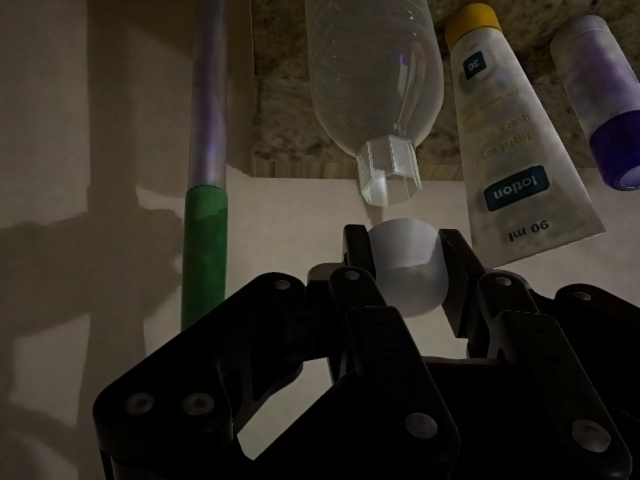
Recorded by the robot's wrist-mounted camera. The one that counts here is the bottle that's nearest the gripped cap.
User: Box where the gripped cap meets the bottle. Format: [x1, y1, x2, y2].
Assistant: [320, 120, 540, 340]
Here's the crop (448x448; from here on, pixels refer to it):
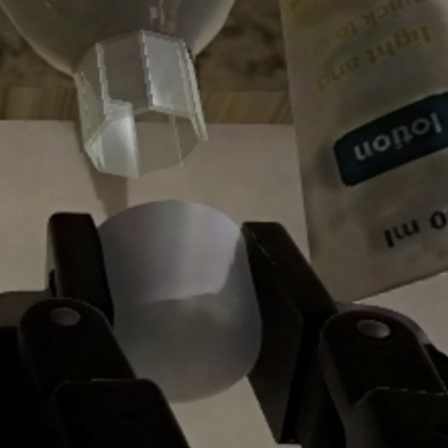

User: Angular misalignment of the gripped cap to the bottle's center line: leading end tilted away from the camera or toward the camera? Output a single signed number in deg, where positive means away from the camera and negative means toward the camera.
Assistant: 15
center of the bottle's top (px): [145, 144]
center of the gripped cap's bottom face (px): [163, 259]
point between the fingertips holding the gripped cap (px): [159, 263]
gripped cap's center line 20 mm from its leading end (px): [176, 350]
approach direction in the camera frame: [-0.05, -0.86, 0.51]
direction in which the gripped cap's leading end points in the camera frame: [0.01, -0.70, 0.71]
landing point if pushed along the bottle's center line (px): [145, 138]
